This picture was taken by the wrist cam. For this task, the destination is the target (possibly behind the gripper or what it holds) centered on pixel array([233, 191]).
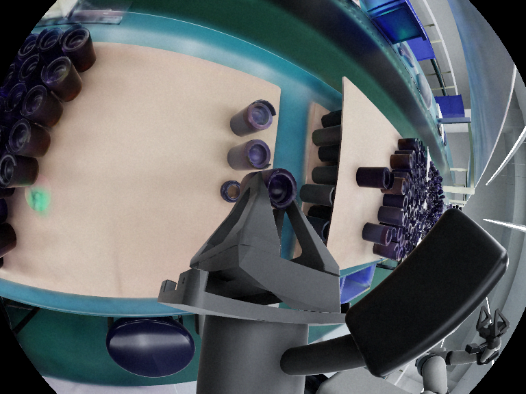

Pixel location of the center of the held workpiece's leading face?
(254, 188)
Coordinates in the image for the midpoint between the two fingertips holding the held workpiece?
(270, 185)
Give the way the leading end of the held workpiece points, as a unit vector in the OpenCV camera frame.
[-0.47, -0.04, 0.88]
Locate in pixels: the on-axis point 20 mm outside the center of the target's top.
(242, 193)
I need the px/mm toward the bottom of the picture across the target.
0.9
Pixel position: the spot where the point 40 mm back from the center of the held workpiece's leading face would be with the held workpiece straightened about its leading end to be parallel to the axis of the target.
(281, 191)
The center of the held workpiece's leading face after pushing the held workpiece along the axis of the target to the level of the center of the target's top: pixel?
(236, 186)
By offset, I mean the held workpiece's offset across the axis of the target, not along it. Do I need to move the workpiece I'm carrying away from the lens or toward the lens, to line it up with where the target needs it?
I need to move it toward the lens.
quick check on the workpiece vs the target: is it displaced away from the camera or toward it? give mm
away from the camera, 1.8 mm
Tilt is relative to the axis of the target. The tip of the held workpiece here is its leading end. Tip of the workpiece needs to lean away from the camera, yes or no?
No
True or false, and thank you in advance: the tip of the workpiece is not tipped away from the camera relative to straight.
False
